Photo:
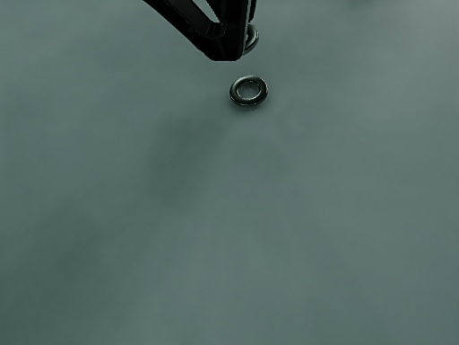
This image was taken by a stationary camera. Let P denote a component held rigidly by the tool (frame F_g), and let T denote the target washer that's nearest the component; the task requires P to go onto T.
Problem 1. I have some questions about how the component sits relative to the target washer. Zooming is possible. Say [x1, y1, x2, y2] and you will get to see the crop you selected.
[180, 0, 310, 130]
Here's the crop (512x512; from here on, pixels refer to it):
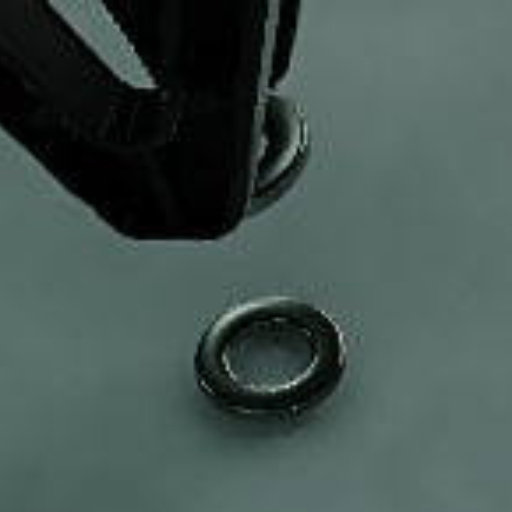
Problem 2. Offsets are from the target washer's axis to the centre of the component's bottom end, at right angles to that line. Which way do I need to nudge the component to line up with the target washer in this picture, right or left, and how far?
Right, 2.6 mm
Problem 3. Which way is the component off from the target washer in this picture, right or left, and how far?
Left, 2.6 mm
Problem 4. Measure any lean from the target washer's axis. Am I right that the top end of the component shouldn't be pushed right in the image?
No
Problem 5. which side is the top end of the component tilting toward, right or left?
left
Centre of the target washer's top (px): [269, 352]
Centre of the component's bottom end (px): [220, 164]
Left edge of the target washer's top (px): [193, 364]
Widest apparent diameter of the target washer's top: 153 px
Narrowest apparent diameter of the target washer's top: 116 px
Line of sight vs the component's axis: 53°
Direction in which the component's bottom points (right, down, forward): [0.27, 0.44, 0.86]
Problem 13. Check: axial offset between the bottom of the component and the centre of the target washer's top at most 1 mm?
No
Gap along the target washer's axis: 28.8 mm
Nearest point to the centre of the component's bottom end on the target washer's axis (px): [245, 164]
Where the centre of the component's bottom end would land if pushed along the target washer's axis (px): [248, 351]
